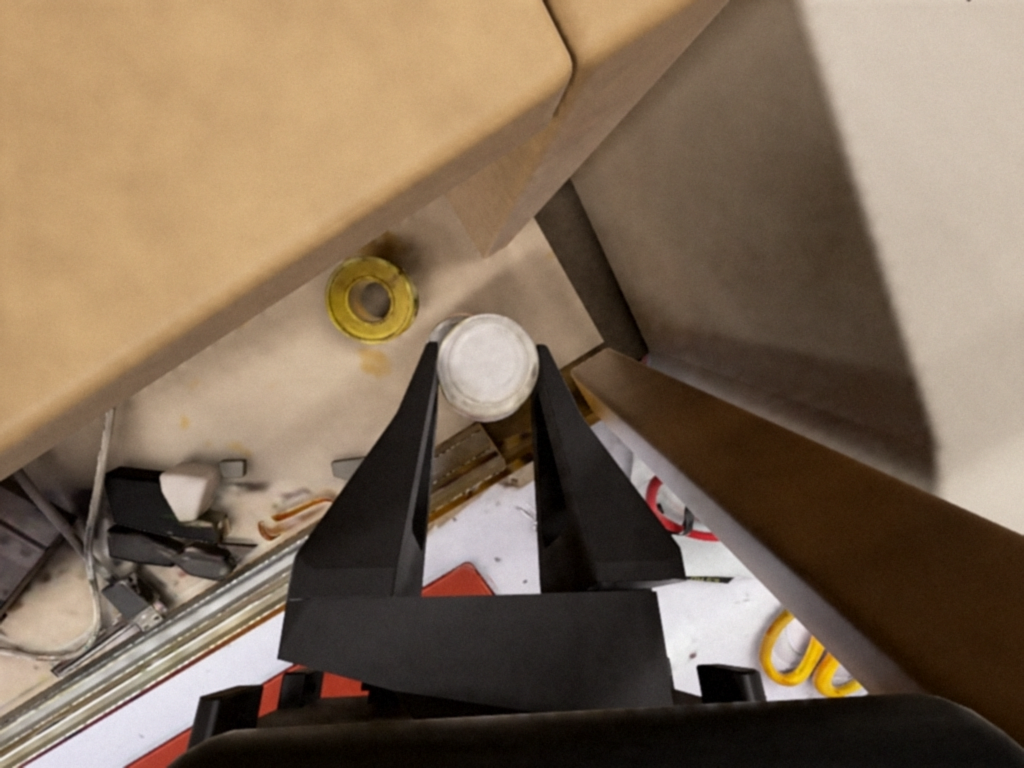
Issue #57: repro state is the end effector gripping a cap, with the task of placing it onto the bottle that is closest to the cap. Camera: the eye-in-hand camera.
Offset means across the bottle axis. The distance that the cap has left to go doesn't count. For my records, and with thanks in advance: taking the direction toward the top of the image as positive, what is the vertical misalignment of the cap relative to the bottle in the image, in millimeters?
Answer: -3.7 mm
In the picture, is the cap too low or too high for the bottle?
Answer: It's too low in the picture.
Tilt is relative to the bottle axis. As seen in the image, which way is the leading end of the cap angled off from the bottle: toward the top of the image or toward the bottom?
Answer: bottom
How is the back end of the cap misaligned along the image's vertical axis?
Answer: Tilted up
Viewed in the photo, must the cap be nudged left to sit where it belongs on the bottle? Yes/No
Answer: Yes
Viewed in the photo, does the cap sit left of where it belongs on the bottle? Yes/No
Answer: No
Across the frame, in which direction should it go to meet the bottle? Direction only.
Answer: left
